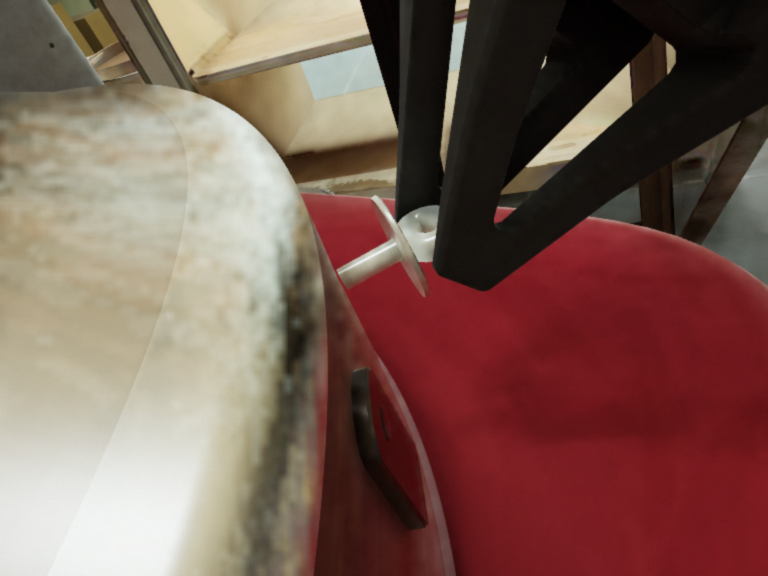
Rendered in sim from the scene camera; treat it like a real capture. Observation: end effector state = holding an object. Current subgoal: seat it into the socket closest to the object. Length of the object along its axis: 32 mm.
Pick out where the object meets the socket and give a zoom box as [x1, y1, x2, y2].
[310, 230, 460, 380]
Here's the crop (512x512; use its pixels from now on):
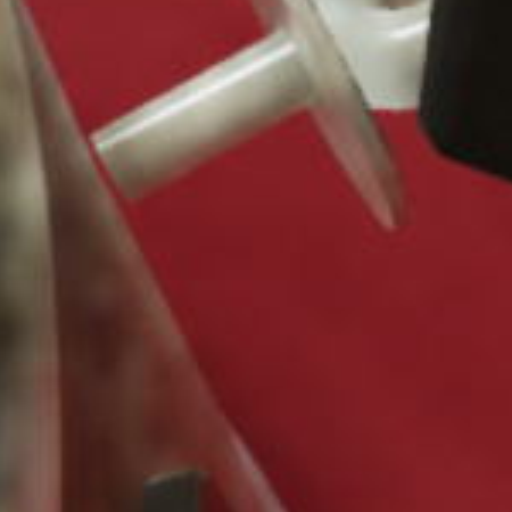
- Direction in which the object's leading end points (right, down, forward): [-0.87, 0.48, -0.02]
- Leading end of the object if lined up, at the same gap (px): (130, 215)
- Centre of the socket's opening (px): (117, 221)
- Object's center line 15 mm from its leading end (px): (297, 66)
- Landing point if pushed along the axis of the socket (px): (97, 175)
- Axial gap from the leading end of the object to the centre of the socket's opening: 1.0 mm

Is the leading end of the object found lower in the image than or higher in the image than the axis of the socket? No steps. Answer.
Higher

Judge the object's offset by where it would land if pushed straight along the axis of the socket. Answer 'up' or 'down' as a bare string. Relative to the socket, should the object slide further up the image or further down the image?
down
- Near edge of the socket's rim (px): (117, 222)
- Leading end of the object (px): (109, 169)
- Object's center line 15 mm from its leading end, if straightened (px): (304, 81)

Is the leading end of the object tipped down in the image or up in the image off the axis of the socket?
Down

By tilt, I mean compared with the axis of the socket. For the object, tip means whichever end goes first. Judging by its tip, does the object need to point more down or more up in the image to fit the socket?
up
